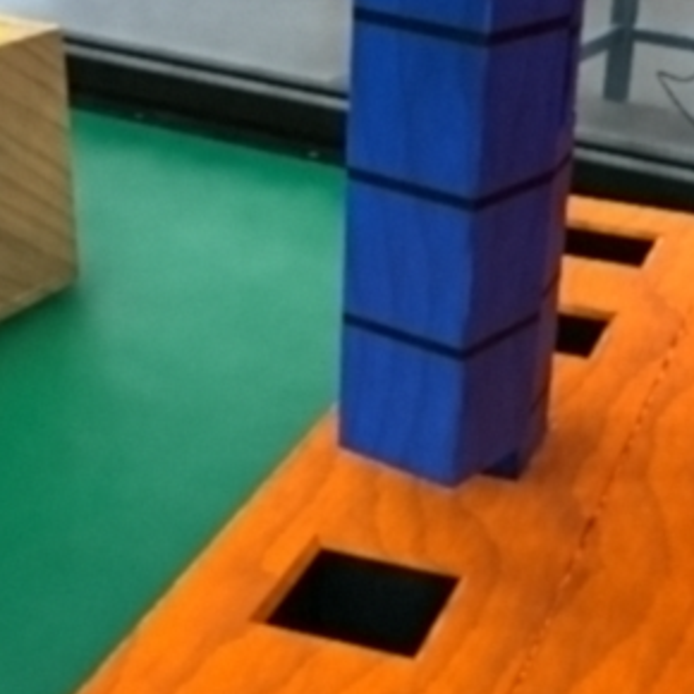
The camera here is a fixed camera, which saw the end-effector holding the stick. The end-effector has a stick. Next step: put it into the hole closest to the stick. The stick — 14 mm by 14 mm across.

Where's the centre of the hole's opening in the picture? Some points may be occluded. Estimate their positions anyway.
[365, 592]

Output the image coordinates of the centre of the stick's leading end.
[433, 445]

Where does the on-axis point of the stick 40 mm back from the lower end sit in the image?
[460, 39]

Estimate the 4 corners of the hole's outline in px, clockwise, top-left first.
[319, 535], [468, 567], [416, 657], [254, 619]

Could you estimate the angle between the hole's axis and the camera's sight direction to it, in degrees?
56 degrees

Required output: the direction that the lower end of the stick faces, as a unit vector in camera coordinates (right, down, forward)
[-0.08, 0.89, 0.45]

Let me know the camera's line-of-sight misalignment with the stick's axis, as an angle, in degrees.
64 degrees

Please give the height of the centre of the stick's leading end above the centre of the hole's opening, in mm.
12.5 mm

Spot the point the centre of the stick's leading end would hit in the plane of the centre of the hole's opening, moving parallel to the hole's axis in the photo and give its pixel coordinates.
[427, 551]

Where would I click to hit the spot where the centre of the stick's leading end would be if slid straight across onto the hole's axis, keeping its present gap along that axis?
[368, 483]

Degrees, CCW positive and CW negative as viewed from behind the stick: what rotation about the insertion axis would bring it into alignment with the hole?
16°

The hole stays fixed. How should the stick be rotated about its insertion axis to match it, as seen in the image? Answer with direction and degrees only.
counterclockwise 16 degrees

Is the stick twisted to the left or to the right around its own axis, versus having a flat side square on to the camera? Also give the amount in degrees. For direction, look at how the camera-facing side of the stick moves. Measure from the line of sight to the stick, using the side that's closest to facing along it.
left, 33 degrees

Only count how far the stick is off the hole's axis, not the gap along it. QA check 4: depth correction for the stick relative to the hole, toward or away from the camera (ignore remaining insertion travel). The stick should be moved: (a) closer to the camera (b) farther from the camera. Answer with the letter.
a

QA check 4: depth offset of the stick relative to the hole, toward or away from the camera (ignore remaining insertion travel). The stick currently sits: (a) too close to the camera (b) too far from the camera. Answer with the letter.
b

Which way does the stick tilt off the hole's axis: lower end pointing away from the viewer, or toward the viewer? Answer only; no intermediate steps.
toward

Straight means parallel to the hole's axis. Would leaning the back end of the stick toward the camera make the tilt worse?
No
